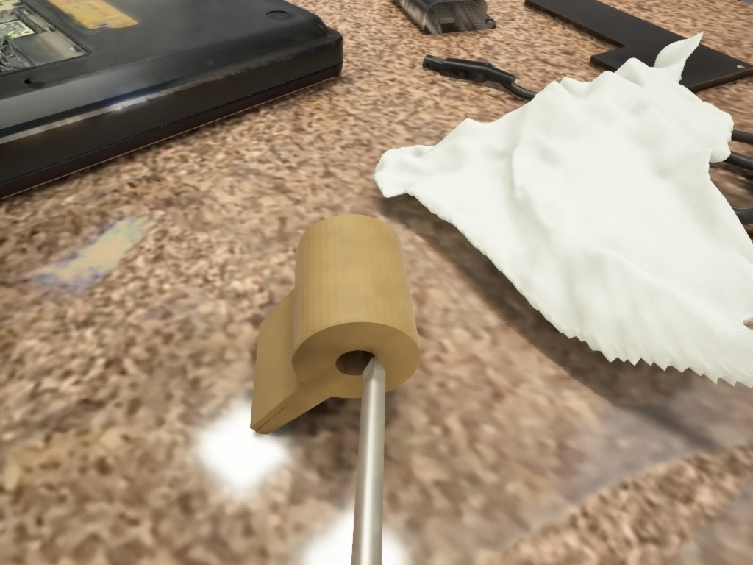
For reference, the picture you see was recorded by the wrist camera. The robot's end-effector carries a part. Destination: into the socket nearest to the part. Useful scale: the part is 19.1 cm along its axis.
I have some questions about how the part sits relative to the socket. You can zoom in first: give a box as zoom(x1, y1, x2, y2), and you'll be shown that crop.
zoom(280, 310, 470, 500)
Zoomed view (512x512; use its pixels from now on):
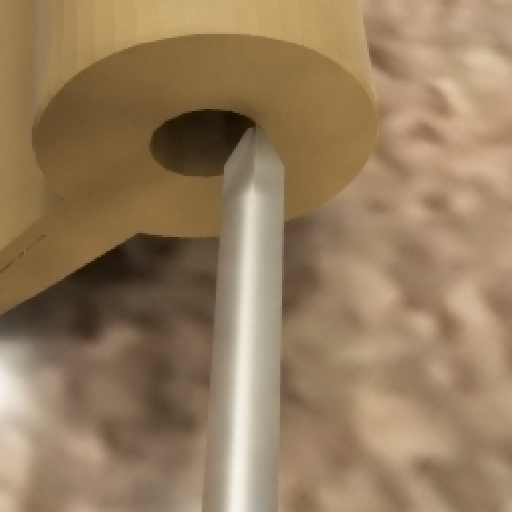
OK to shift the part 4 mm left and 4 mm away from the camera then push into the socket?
No. Tilt the part's tail end 6 degrees right and 9 degrees away from the camera, pivoting on its leading end. Then make that move, and guide it straight in.
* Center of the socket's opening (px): [207, 143]
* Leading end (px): [255, 129]
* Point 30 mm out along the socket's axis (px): [229, 470]
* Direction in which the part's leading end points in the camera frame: [0.02, -0.60, 0.80]
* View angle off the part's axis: 45 degrees
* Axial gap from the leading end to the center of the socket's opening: 1 mm
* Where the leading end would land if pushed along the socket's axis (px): [254, 115]
